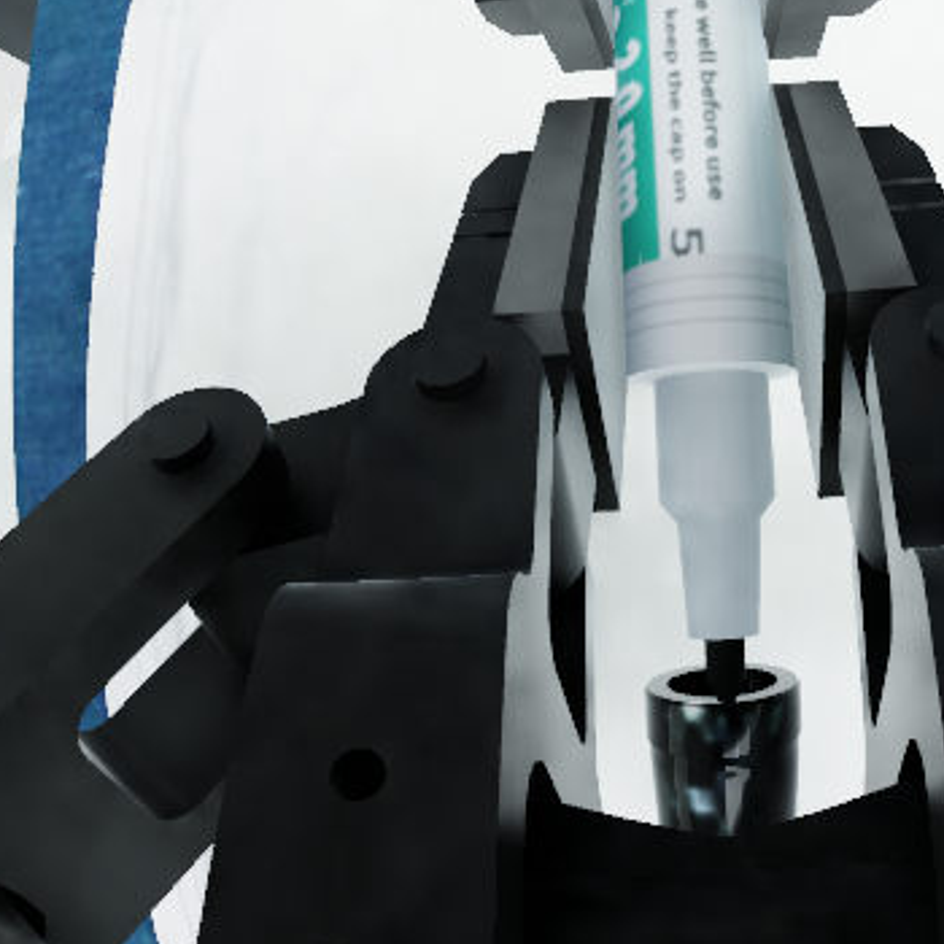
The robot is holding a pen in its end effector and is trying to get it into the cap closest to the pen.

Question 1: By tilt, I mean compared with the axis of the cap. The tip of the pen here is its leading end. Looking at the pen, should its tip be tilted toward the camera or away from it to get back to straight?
away
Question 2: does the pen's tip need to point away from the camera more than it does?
yes
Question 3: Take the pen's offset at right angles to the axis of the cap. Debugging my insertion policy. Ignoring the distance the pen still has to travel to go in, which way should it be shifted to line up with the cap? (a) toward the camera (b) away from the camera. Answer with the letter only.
b
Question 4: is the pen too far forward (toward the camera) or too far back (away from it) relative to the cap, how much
too far forward, 10 mm
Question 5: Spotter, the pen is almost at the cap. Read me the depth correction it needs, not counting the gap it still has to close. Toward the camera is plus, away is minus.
-10 mm
